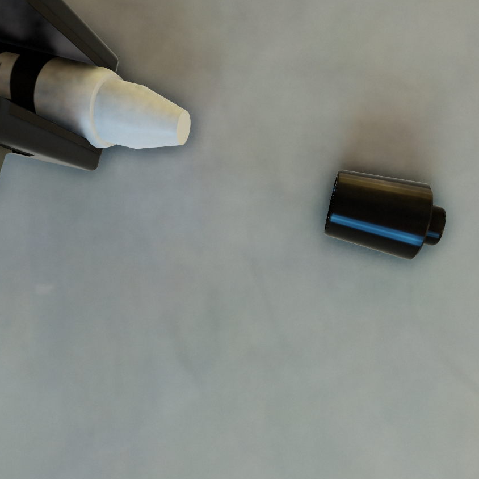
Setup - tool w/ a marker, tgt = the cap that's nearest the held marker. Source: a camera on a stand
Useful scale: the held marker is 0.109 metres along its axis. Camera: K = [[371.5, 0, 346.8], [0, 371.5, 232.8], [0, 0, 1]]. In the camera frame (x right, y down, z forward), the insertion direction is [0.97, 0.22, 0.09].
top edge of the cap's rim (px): [337, 172]
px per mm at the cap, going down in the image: 4.1
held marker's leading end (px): [183, 128]

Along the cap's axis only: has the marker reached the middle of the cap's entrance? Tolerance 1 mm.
no

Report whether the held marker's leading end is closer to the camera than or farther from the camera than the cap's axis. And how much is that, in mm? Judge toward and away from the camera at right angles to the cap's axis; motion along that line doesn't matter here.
Can't tell exactly from this view: somewhere between 16 mm closer and 3 mm farther. A closer look or another angle would help.
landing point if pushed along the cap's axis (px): [339, 165]

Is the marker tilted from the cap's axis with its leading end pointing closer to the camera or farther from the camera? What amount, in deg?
0 degrees
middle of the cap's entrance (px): [331, 202]

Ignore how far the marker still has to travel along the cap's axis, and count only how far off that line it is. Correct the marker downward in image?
Yes

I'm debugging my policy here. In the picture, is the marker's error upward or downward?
Upward
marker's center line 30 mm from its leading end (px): [49, 96]
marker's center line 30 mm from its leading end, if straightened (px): [50, 95]
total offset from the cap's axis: 9 mm
